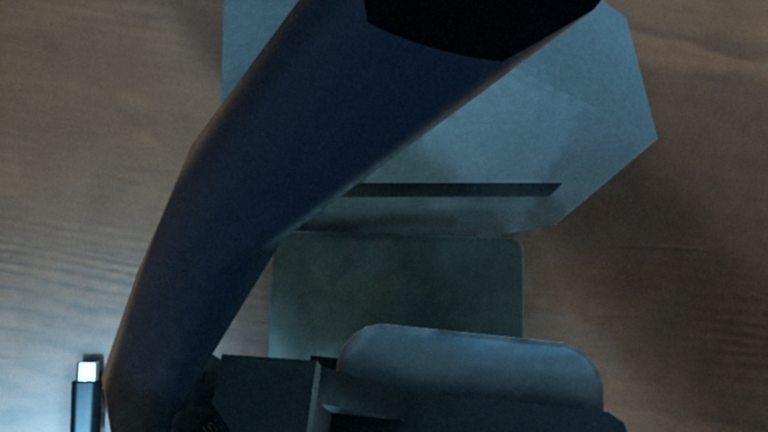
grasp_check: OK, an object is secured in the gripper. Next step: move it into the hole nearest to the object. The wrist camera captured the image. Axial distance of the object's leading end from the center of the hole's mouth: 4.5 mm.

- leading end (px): (398, 234)
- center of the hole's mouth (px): (424, 190)
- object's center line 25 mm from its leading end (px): (396, 314)
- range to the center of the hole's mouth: 17.1 cm
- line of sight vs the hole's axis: 67°
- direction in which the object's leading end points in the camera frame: [0.03, -0.99, 0.16]
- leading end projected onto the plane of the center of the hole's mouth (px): (397, 221)

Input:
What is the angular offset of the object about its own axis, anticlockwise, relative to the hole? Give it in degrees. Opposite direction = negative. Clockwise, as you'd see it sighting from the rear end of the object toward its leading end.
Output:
10

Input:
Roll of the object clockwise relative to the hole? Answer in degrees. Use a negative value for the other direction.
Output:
-10

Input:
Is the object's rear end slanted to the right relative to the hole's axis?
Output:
no

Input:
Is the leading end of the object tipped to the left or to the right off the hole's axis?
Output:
right

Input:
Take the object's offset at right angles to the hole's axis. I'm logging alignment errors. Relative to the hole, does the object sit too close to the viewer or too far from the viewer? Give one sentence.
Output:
It sits too far from the viewer.

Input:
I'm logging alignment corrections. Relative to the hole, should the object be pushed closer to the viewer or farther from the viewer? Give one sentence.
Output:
It should be pushed closer to the viewer.

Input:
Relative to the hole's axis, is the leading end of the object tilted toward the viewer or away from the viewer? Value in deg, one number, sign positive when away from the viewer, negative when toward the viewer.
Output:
-11

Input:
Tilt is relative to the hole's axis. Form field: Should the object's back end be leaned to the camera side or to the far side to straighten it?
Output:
The back end should be leaned 11° to the camera side.

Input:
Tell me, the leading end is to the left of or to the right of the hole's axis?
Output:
left

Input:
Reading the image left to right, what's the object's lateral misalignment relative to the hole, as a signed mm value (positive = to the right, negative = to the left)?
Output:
-9.1 mm
